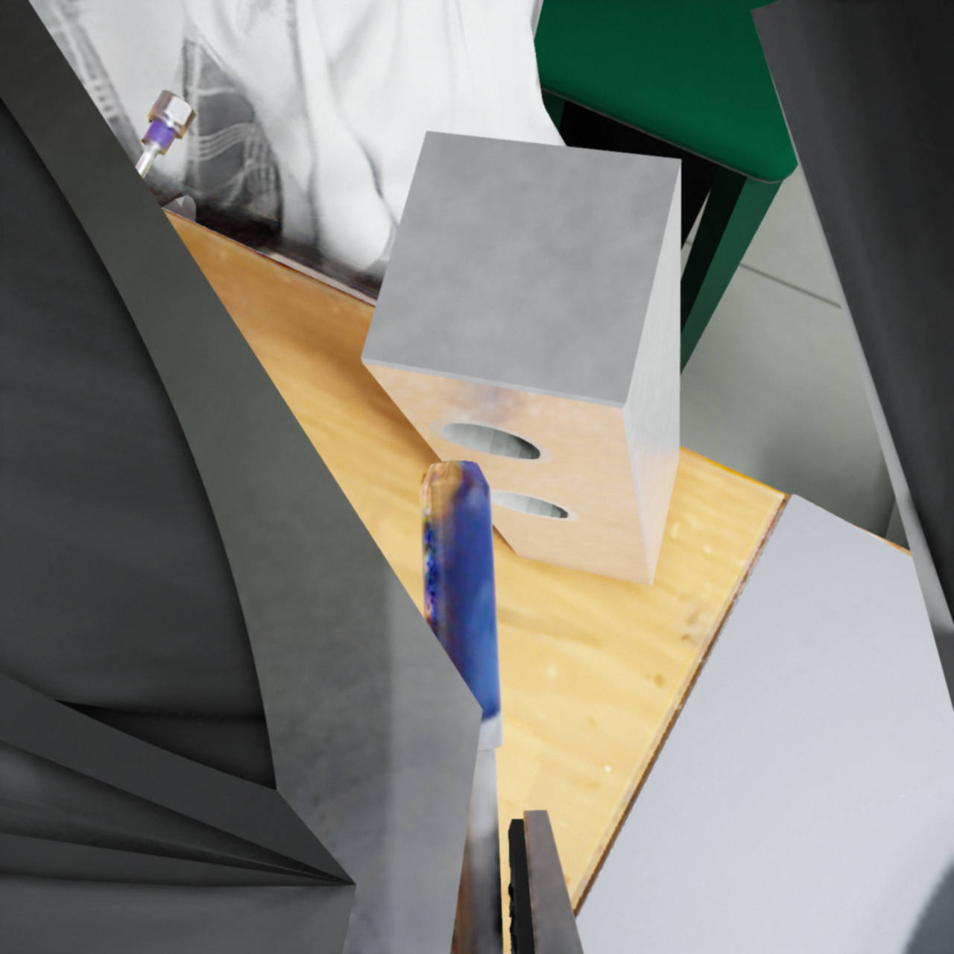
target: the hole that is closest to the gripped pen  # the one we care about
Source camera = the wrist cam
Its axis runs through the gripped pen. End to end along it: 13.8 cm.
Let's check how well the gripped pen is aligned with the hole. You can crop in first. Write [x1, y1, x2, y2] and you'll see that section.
[260, 380, 650, 770]
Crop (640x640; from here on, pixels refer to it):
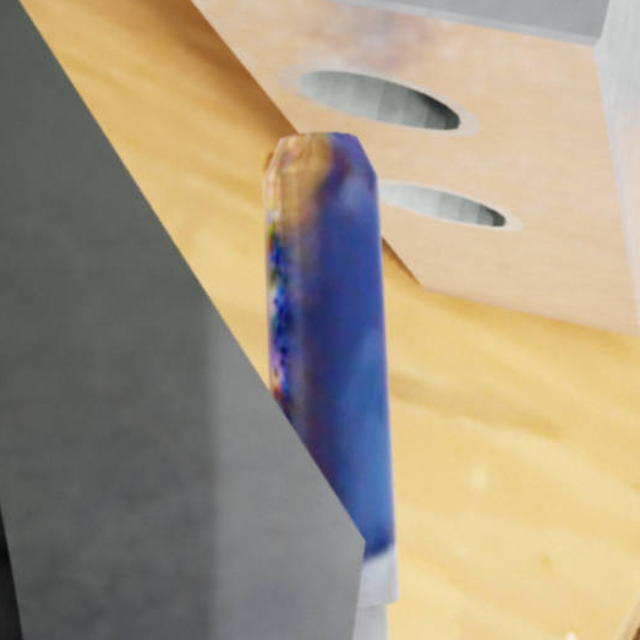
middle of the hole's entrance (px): (379, 102)
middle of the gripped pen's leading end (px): (319, 137)
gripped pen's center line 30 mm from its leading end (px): (329, 432)
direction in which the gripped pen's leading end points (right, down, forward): [-0.04, -0.99, 0.12]
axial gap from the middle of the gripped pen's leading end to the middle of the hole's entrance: 5.1 mm
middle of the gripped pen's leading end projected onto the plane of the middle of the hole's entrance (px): (331, 91)
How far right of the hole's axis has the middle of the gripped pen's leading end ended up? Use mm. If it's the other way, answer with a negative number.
-5.1
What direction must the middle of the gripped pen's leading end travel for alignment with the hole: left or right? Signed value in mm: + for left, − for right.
-5.1
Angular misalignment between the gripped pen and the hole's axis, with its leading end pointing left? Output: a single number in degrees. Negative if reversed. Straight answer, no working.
16.5
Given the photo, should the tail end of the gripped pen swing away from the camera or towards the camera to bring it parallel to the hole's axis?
towards
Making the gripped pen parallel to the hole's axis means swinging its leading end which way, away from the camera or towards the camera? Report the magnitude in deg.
away, 4.8 degrees
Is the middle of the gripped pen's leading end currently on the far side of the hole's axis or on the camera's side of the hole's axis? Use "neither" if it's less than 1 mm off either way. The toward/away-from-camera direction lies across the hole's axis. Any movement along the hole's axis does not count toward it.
neither
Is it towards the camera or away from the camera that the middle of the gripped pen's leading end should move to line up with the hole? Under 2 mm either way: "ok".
ok
